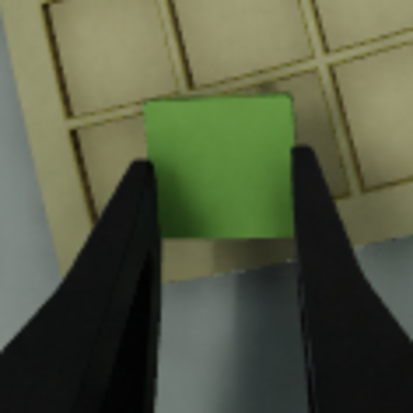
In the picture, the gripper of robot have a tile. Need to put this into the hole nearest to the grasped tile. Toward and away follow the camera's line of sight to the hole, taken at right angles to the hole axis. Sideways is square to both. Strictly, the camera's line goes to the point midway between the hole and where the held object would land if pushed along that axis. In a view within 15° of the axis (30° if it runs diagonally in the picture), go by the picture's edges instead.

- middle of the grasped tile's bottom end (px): (224, 164)
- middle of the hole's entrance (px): (269, 148)
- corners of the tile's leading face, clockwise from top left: (147, 96), (293, 90), (302, 229), (159, 232)
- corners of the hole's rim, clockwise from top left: (192, 101), (316, 69), (349, 194), (223, 222)
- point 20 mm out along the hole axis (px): (240, 162)
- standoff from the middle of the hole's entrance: 26.9 mm
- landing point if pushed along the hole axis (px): (266, 145)
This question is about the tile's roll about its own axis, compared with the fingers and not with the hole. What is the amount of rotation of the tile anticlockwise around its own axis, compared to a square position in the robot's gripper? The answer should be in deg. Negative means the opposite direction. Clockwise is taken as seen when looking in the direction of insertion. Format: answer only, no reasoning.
1
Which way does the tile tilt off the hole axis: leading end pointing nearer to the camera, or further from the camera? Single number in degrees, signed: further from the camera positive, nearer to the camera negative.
6
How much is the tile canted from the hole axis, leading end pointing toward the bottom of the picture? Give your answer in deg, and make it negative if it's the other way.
-11
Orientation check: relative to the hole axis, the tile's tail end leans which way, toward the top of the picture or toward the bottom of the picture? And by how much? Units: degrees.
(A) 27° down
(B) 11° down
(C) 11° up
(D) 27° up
B
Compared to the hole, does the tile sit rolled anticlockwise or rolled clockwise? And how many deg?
clockwise, 12°
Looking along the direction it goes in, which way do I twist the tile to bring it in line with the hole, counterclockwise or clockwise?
Twist it 12° counterclockwise.
